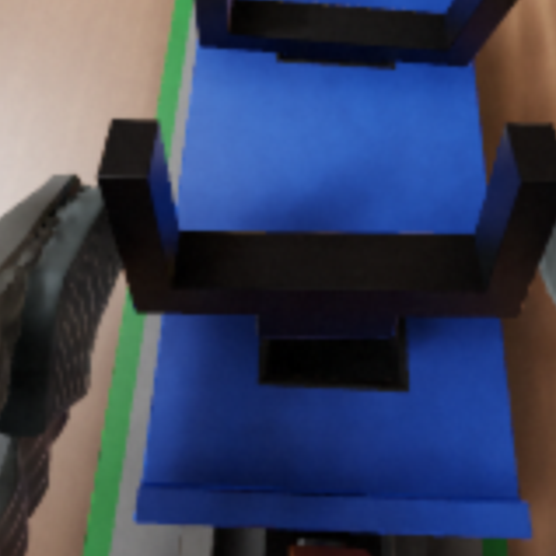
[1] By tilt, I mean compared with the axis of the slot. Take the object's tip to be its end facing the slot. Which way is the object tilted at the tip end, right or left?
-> Right

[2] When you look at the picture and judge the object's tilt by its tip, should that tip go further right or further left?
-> The tip should go further left.

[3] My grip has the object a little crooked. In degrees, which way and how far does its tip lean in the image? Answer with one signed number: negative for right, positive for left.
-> -4°

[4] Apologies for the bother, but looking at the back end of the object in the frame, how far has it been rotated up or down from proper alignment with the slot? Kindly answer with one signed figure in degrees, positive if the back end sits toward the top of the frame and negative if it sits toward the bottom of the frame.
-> +20°

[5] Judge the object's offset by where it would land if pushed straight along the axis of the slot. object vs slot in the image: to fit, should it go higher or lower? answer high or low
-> low

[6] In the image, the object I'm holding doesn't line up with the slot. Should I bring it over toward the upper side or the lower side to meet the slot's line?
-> lower

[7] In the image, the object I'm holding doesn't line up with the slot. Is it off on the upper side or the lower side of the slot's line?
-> upper

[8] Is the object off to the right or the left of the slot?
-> It's off to the left.

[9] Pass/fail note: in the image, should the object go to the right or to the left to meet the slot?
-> To the right
